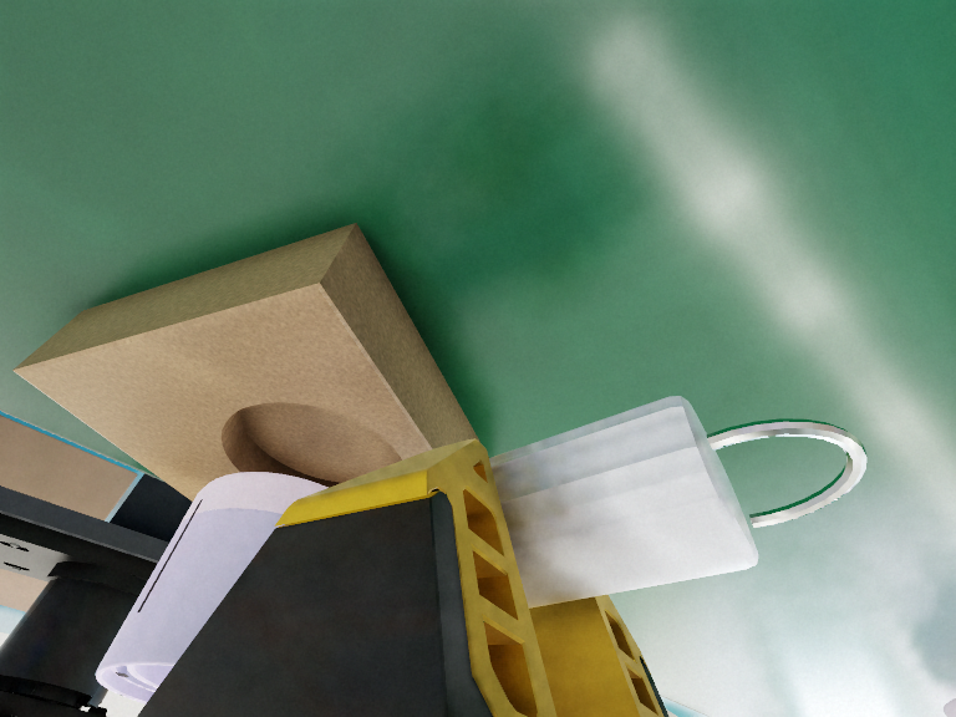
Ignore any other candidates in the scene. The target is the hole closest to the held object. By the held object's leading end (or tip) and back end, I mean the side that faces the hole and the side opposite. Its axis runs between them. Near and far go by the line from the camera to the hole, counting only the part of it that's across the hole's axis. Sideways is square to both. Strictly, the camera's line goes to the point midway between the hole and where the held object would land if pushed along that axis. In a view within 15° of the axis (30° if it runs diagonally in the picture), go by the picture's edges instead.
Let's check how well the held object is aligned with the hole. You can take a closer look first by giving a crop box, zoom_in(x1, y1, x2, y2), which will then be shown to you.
zoom_in(130, 280, 510, 660)
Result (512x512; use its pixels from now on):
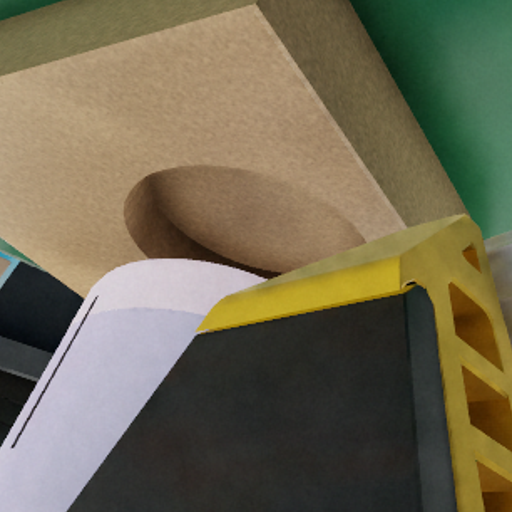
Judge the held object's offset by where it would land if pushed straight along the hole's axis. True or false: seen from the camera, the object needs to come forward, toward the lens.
True
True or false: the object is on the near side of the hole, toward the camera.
False
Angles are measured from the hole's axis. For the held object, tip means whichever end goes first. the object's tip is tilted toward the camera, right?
no
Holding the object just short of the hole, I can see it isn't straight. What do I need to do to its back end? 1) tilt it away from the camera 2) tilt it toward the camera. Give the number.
1
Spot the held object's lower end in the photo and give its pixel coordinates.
[216, 324]
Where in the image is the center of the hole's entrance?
[250, 248]
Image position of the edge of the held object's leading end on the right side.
[328, 354]
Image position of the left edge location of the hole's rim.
[123, 206]
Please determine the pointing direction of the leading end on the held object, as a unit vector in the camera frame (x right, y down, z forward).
[0.06, -0.67, 0.74]
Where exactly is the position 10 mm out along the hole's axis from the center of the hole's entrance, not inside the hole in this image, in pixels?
[237, 280]
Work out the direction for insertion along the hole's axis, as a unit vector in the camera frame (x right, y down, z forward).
[0.10, -0.68, 0.73]
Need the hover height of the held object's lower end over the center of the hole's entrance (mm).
17.9 mm
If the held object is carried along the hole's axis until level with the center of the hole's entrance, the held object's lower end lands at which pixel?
[240, 266]
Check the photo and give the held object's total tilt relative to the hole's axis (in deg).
2.3 deg
